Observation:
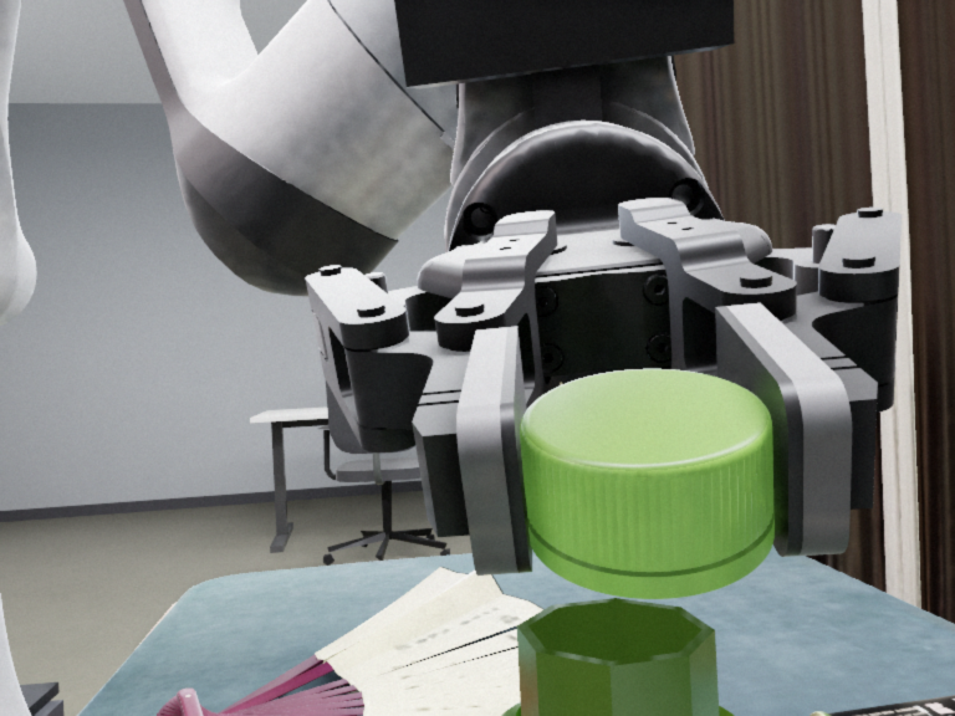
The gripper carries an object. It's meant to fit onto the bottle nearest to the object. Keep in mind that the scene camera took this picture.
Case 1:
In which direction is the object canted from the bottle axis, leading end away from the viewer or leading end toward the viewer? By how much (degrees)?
away, 20°
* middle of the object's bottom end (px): (646, 524)
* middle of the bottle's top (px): (612, 627)
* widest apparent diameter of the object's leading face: 246 px
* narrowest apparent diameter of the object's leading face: 133 px
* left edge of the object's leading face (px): (528, 526)
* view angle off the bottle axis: 71°
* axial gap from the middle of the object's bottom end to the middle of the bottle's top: 13.3 mm
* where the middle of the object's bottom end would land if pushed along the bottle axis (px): (652, 629)
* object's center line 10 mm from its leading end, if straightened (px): (642, 445)
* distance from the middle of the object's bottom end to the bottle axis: 4.9 mm
